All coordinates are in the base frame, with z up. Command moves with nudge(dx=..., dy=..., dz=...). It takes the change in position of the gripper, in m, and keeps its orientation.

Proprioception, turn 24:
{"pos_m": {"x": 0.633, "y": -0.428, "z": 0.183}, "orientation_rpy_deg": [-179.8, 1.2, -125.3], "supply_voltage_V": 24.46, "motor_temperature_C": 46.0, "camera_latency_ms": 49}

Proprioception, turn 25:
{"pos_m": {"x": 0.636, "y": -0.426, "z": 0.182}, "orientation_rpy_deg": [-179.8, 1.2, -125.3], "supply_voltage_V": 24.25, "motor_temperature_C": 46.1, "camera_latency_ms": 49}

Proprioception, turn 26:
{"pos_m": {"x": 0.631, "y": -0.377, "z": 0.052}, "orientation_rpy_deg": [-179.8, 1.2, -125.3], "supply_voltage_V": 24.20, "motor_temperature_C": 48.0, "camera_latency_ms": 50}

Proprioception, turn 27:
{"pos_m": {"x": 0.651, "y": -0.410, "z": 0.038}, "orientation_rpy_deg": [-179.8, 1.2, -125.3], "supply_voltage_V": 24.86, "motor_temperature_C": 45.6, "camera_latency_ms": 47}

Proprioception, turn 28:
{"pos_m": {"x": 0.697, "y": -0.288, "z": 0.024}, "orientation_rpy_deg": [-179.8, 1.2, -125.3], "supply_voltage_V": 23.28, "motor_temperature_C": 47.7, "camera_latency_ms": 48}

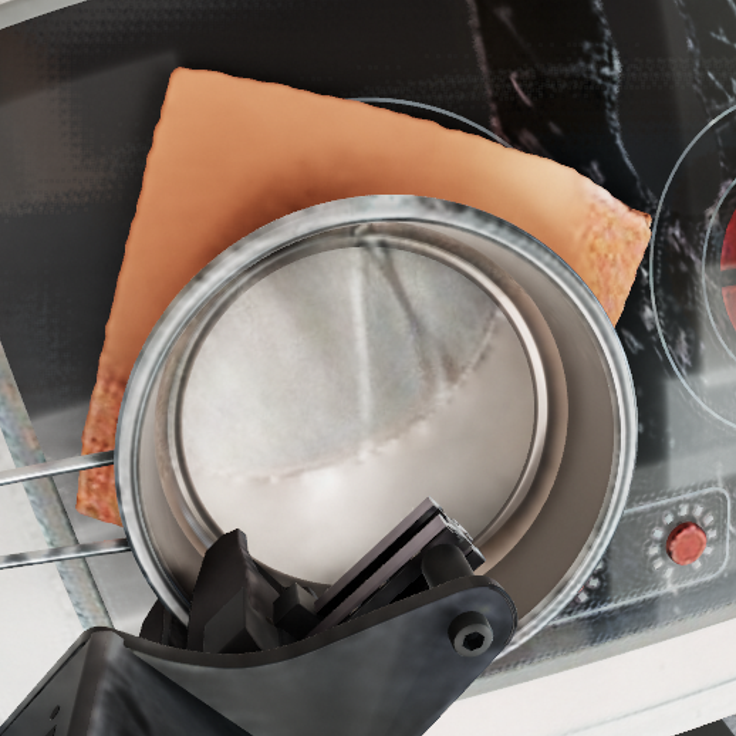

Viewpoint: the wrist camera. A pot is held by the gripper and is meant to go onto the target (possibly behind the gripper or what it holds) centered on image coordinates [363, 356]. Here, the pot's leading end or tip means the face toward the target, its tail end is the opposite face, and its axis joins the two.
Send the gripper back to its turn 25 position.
nudge(dx=-0.061, dy=-0.138, dz=0.158)
